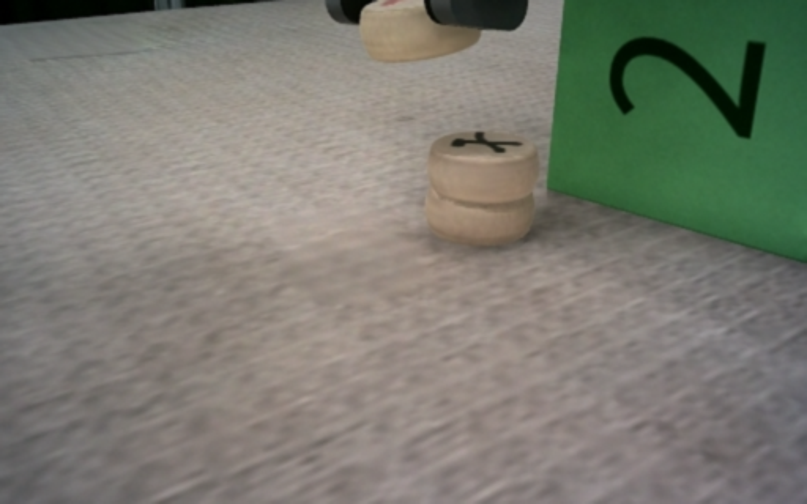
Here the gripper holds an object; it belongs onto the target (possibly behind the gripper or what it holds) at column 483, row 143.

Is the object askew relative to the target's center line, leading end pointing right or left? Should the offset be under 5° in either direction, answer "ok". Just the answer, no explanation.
Right

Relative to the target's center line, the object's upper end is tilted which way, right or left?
Left

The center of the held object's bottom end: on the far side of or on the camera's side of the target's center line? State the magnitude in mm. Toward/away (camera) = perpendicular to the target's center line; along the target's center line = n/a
Camera's side, 2.6 mm

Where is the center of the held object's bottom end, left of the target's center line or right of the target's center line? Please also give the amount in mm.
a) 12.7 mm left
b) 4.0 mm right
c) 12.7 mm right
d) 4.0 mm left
a

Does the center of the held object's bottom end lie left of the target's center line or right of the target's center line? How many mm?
Left, 12.7 mm

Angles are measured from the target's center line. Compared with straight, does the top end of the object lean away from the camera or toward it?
toward
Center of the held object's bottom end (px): [424, 48]
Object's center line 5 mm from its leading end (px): [421, 24]
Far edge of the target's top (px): [482, 129]
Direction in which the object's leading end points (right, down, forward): [0.16, 0.89, 0.43]
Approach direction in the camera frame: [0.01, 0.91, 0.41]
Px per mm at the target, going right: 4.6
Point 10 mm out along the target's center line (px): [485, 98]
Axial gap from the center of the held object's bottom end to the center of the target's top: 20.8 mm
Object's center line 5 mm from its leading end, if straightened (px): [424, 23]
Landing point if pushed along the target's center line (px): [425, 146]
